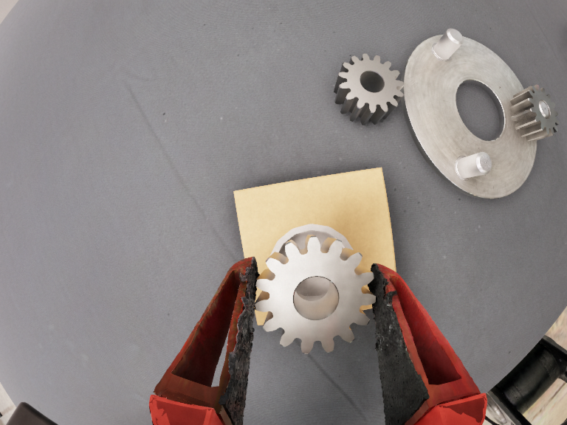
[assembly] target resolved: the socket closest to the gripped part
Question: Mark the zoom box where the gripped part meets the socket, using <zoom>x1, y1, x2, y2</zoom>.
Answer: <zoom>230, 160, 430, 360</zoom>
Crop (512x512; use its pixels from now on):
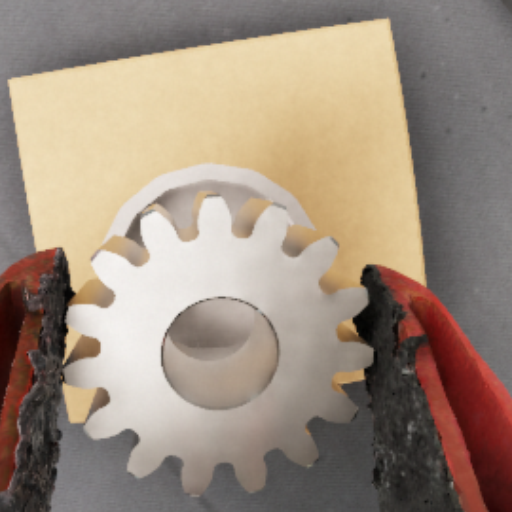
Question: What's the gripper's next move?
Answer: Swing the gripped part's back end 5° down in the image, pivoting on its leading end. Move the gripped part 2.1 mm right and 2.0 mm down in the image. Then push it straight in.
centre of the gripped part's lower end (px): (209, 317)
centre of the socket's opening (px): (212, 277)
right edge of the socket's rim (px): (309, 276)
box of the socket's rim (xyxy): [114, 179, 308, 368]
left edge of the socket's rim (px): (113, 276)
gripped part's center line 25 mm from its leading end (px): (220, 354)
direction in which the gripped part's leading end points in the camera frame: [0.05, 0.07, 1.00]
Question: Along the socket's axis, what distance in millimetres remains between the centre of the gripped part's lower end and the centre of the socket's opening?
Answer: Unclear from nearly end-on: probably 30 to 46 mm. A look from the side would settle it.
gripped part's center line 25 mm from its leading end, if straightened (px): (216, 368)
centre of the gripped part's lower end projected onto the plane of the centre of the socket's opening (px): (202, 269)
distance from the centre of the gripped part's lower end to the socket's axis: 2.9 mm
